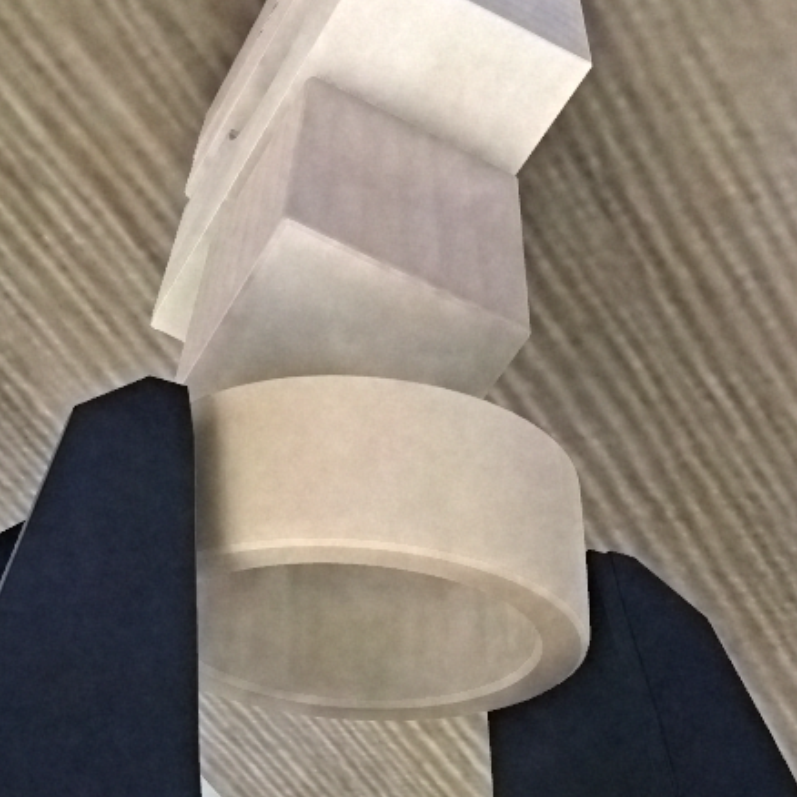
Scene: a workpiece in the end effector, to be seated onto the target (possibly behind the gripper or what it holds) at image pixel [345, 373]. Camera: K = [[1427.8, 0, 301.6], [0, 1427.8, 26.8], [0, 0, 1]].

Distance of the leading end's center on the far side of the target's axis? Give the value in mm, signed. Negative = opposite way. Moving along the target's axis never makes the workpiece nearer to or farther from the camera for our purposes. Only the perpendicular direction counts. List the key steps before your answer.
Leading end at (356, 485), target at (345, 373)
Gap along the axis ≈ 15.7 mm
Pushed straight on, it lands at (364, 376)
Its miss has a component of 0.7 px to the far side
Scale that way ≈ 7.55 px/mm
Offset = 0.7 / 7.55 = 0.1 mm
=> 0.1

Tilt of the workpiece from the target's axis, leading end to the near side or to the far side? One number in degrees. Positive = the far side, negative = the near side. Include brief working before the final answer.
If it were straight, the workpiece would be seen about 44° from end-on
It's seen about 64° from end-on
Its tail end leans 64 - 44 = 20° to the far side, so its leading end points to the near side
=> -20

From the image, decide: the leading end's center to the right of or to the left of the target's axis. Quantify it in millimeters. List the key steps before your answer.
Leading end at (356, 485), target at (345, 373)
Gap along the axis ≈ 15.7 mm
Pushed straight on, it lands at (364, 376)
Its miss has a component of 19.9 px right
Scale that way ≈ 9.58 px/mm
Offset = 19.9 / 9.58 = 2.1 mm
=> right, 2.1 mm

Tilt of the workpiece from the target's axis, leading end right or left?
left
